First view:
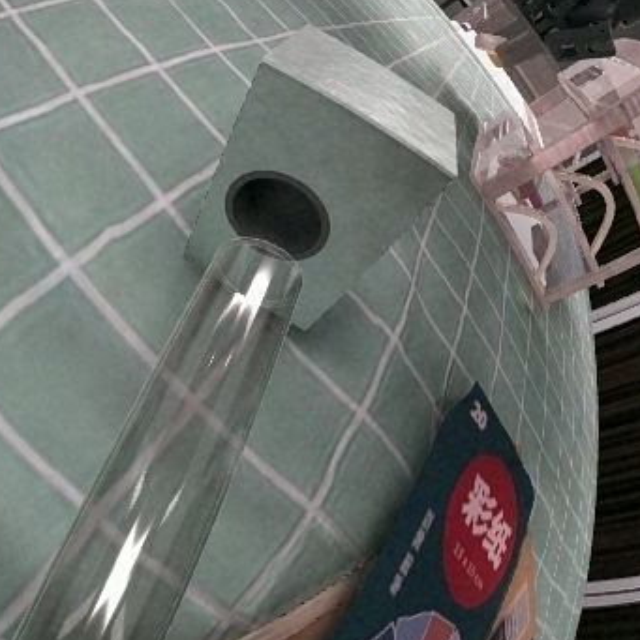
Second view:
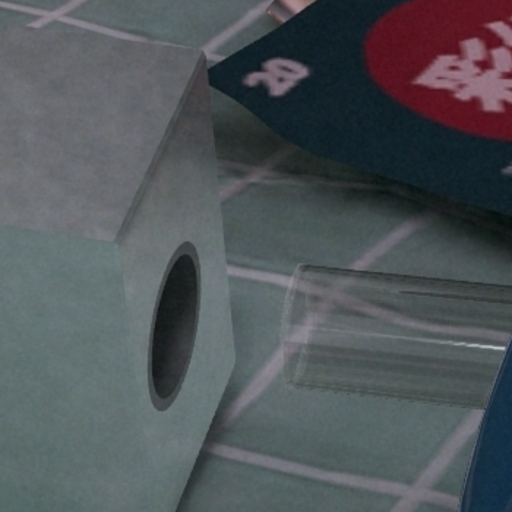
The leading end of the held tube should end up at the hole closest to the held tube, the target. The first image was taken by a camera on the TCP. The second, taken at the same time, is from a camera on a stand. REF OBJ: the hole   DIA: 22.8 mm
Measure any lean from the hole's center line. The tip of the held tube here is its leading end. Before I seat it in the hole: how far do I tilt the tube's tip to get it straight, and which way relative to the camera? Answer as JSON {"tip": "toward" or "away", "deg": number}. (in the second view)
{"tip": "away", "deg": 2}
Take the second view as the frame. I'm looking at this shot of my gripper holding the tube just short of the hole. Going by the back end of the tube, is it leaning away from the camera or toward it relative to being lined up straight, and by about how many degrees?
Away from the camera, 2°
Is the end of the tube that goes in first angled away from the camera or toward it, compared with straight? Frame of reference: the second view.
toward
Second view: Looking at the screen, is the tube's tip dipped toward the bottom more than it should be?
Yes
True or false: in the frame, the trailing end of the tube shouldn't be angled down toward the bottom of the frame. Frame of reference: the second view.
False
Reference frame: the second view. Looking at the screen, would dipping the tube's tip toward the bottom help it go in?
No
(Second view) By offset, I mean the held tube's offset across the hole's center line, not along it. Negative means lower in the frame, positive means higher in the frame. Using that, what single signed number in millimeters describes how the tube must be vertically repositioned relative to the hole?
-3 mm
